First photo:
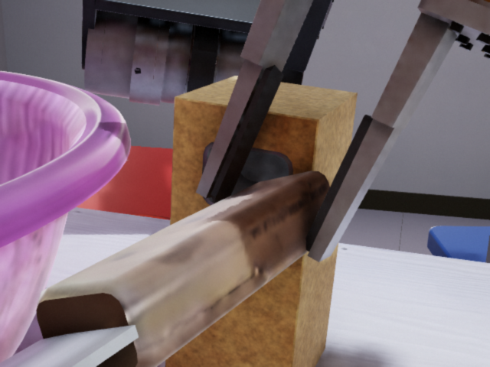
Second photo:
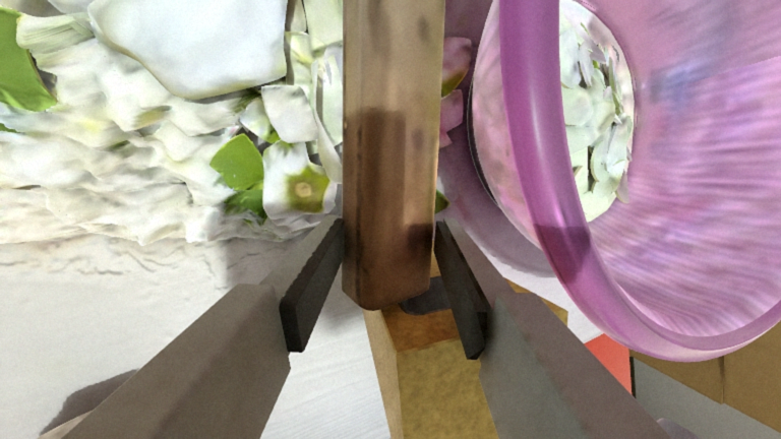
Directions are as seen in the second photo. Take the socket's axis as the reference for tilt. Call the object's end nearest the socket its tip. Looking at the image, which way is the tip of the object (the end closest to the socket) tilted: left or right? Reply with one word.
left
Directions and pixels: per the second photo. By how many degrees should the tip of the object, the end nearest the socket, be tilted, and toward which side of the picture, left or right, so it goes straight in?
7° to the right
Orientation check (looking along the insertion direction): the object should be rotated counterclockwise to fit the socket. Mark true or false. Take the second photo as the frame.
False
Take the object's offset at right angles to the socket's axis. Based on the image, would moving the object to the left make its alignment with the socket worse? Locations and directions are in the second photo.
Yes
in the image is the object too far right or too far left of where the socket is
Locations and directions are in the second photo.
too far left
